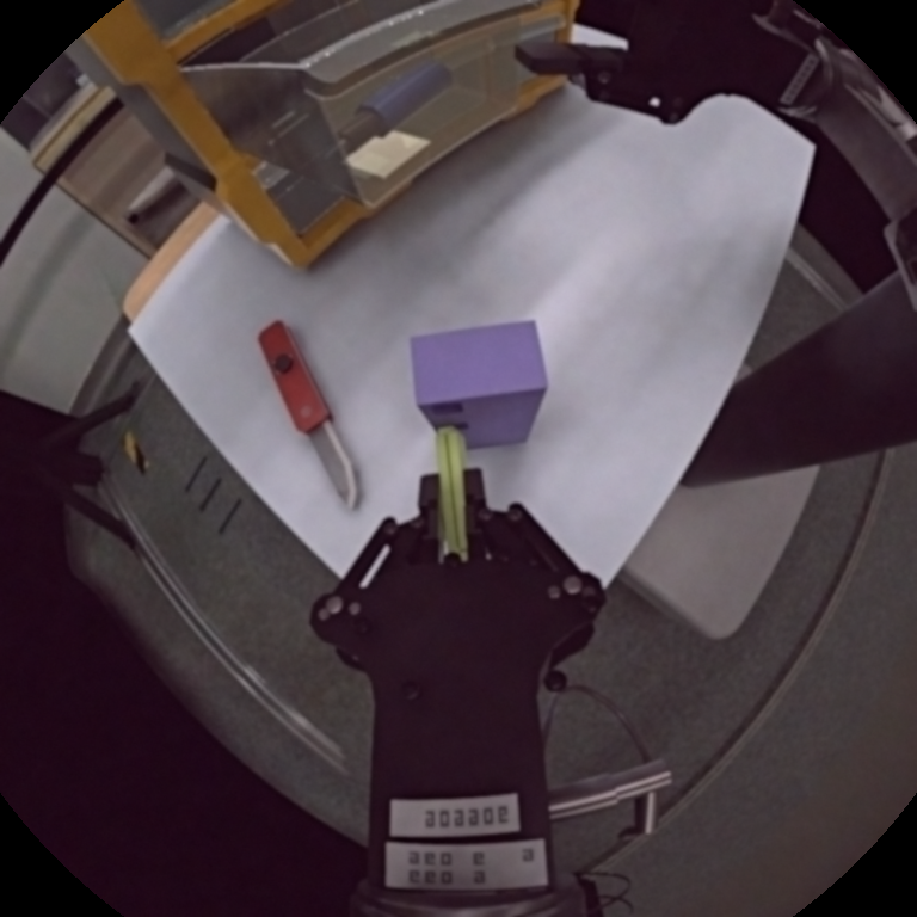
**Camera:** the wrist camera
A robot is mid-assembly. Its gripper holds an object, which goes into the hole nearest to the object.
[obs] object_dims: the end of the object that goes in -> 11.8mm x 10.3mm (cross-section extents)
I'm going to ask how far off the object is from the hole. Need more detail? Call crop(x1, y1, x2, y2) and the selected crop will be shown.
crop(370, 370, 520, 520)
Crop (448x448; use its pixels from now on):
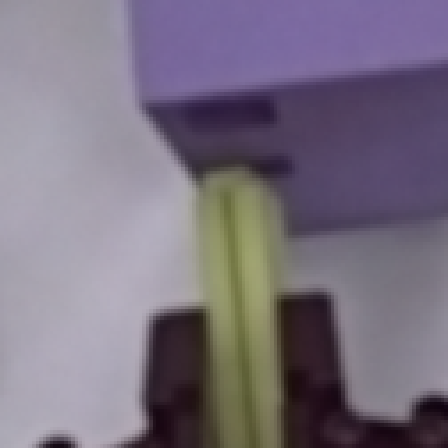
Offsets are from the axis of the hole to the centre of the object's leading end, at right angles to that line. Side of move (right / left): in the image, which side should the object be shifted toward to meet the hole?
Right
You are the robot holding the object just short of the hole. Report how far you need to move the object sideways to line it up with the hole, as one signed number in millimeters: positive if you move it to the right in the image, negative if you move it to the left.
+3.2 mm
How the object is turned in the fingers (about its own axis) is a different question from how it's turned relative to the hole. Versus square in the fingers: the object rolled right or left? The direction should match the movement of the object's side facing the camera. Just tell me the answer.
left
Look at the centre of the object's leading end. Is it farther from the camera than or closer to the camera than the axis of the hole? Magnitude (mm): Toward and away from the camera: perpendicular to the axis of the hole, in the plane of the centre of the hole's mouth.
Hard to tell from this view: somewhere between 14.0 mm closer and 3.0 mm closer. I'd look again from closer, or from another side.
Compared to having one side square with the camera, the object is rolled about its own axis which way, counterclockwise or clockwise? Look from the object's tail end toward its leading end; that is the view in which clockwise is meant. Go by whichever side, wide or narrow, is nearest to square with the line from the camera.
counterclockwise
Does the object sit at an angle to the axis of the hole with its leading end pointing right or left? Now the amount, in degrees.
0°
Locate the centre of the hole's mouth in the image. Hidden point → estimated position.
[253, 170]
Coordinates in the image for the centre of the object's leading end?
[233, 177]
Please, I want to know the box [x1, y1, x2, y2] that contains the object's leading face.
[199, 164, 266, 188]
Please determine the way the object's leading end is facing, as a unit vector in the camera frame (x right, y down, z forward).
[-0.11, -0.97, 0.22]
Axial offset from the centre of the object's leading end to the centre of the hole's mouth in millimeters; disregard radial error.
2.7 mm
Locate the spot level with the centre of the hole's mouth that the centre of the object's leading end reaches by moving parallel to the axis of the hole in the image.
[231, 159]
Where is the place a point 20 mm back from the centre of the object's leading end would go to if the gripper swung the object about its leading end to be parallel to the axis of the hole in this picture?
[249, 309]
